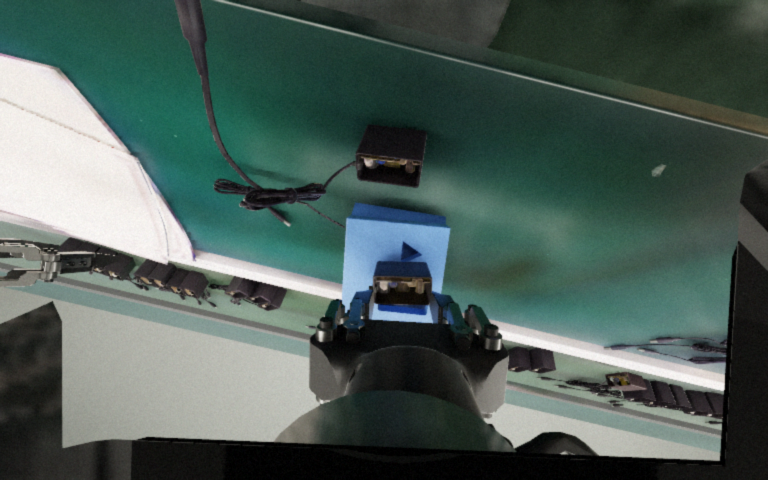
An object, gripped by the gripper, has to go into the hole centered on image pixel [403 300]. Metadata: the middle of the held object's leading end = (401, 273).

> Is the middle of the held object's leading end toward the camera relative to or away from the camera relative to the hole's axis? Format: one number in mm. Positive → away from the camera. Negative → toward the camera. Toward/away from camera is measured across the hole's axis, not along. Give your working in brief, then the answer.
Leading end at (401, 273), hole at (403, 300)
Gap along the axis ≈ 4.1 mm
Pushed straight in, it lands at (401, 272)
Its miss has a component of 28.2 px toward the camera
Scale that way ≈ 0.93 px/mm
Offset = 28.2 / 0.93 = 30.3 mm
=> -30.3
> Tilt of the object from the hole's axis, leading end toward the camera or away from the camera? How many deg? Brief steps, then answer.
Leading end at (401, 273)
30 mm back along its center line: (402, 286)
If it were straight, that would be at (402, 284)
The difference has a component of 1.2 px away from the camera
At about 1.08 px/mm, that's 1.2 / 1.08 = 1.1 mm
Its rear end leans asin(1.1 / 30) = 2° that way, so its leading end points toward the camera
=> 2° toward
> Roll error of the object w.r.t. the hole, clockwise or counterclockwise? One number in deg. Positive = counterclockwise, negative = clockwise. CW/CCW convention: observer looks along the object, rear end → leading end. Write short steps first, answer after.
Across its leading end, its midline runs from (376, 273) to (426, 274)
Matched to the hole, that would run from (376, 271) to (426, 276)
So it's rolled about 5° counterclockwise
=> 5
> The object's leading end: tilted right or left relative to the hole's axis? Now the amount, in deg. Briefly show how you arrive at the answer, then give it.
Leading end at (401, 273)
30 mm back along its center line: (402, 286)
If it were straight, that would be at (402, 284)
The difference has a component of 0.3 px left
At about 1.15 px/mm, that's 0.3 / 1.15 = 0.3 mm
Its rear end leans asin(0.3 / 30) = 1° that way, so its leading end points right
=> 1° right
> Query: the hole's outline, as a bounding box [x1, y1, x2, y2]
[377, 285, 430, 315]
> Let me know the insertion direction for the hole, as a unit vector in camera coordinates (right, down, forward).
[0.05, -0.20, 0.98]
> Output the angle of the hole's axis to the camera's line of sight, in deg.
24
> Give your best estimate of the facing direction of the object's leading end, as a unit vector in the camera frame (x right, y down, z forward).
[0.05, -0.23, 0.97]
